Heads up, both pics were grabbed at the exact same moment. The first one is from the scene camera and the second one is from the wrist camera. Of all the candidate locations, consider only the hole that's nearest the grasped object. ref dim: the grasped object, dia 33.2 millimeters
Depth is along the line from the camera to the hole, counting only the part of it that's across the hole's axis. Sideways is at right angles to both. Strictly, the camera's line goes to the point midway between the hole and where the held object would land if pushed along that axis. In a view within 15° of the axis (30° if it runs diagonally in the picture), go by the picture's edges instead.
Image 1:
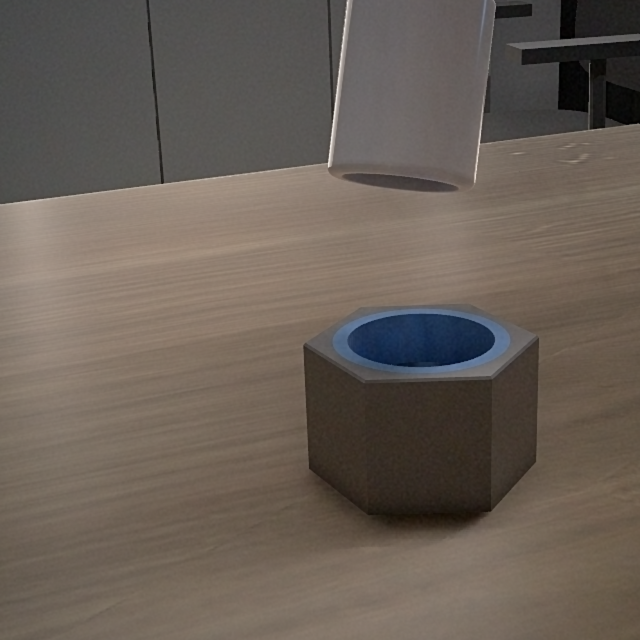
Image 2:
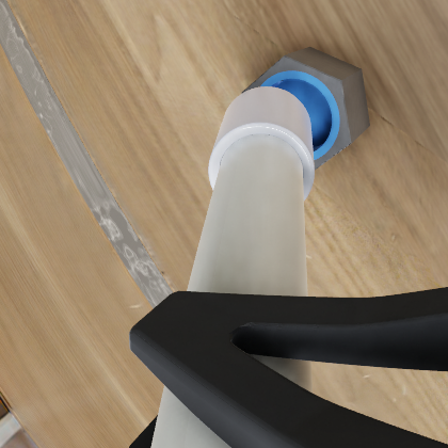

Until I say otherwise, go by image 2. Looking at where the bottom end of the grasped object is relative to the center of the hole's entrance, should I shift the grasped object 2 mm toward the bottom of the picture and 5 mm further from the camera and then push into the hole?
No. Tilt the grasped object's back end 16° toward the top of the picture and 15° further from the camera, pivoting on its leading end. Then make that move, and guide it straight in.
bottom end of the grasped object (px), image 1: (400, 183)
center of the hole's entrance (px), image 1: (420, 338)
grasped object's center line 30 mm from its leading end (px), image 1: (415, 50)
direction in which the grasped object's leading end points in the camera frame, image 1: [-0.11, 0.99, 0.00]
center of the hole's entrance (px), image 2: (294, 117)
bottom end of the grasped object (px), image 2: (266, 128)
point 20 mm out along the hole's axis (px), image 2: (276, 128)
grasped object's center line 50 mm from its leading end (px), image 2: (259, 184)
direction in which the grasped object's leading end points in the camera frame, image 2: [-0.09, -0.39, 0.92]
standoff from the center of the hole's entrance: 36 mm
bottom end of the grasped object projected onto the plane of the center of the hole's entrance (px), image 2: (301, 107)
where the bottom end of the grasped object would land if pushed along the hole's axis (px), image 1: (402, 333)

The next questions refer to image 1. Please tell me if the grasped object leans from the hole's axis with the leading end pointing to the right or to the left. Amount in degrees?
left, 7°

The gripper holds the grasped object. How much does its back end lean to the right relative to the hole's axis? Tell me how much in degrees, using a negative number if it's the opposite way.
7
